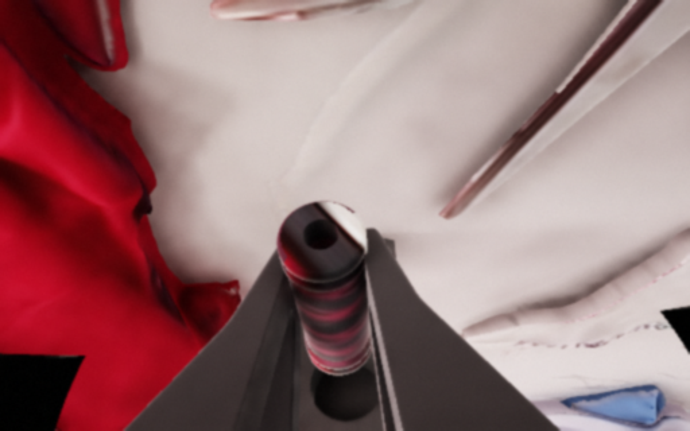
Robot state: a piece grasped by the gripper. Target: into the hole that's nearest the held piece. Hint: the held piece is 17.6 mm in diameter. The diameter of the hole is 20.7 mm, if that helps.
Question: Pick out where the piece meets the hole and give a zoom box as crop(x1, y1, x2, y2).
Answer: crop(210, 161, 480, 431)
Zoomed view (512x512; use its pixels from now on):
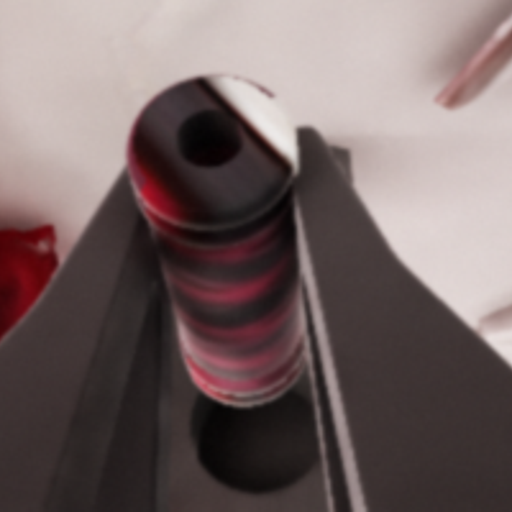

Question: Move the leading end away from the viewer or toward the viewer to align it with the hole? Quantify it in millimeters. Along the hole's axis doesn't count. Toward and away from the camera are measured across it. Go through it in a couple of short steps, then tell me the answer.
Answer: Leading end at (246, 347), hole at (258, 423)
Gap along the axis ≈ 14.9 mm
Pushed straight in, it lands at (253, 388)
Its miss has a component of 35.0 px away from the viewer
Scale that way ≈ 6.37 px/mm
Offset = 35.0 / 6.37 = 5.5 mm
Final answer: Toward, 5.5 mm

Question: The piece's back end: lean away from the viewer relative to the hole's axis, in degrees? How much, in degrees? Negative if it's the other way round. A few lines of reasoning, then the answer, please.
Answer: Leading end at (246, 347)
50 mm back along its center line: (213, 160)
If it were straight, that would be at (209, 149)
The difference has a component of 11.3 px toward the viewer
At about 7.85 px/mm, that's 11.3 / 7.85 = 1.4 mm
Its back end leans asin(1.4 / 50) = 2° that way, so its leading end points away from the viewer
Final answer: -2

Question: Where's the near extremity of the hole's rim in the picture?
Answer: (271, 491)

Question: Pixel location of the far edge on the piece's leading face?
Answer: (235, 291)

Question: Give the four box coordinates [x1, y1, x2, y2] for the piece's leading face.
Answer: [184, 290, 308, 408]

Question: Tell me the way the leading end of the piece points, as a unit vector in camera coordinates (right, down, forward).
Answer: [0.06, 0.57, 0.82]

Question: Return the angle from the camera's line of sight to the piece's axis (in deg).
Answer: 23 degrees
